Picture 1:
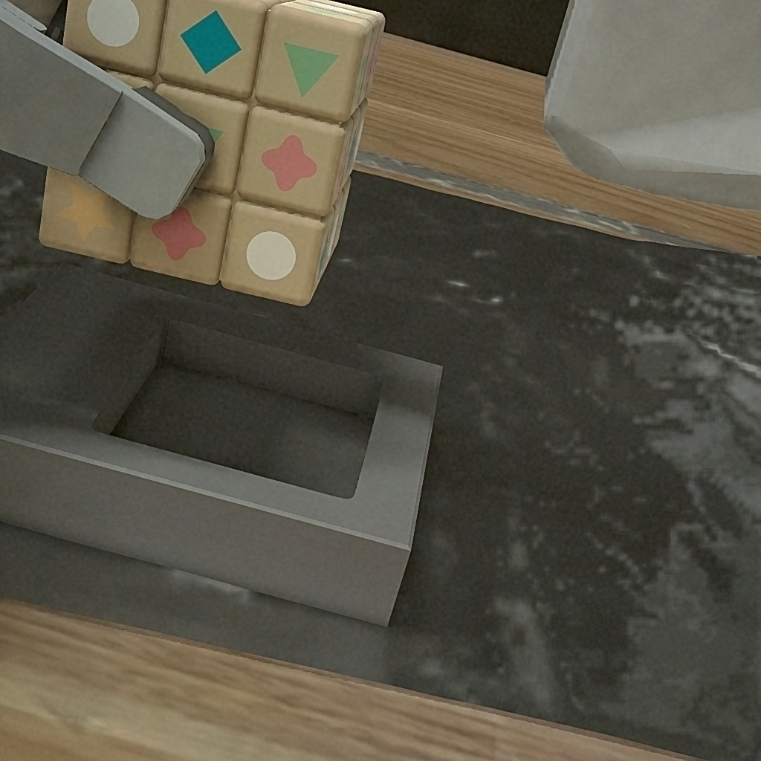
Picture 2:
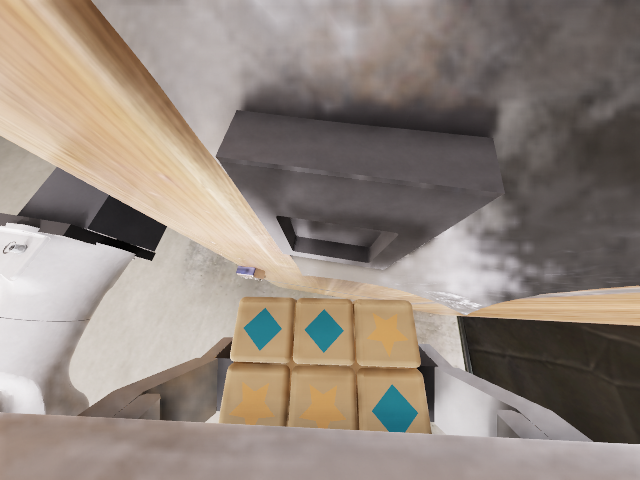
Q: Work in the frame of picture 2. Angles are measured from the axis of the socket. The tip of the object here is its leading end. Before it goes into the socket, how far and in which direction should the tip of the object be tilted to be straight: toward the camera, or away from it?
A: 2° toward the camera
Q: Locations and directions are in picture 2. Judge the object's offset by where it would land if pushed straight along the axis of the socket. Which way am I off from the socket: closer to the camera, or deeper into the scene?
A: Closer to the camera.
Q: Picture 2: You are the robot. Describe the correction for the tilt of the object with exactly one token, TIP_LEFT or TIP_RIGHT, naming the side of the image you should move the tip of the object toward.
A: TIP_RIGHT
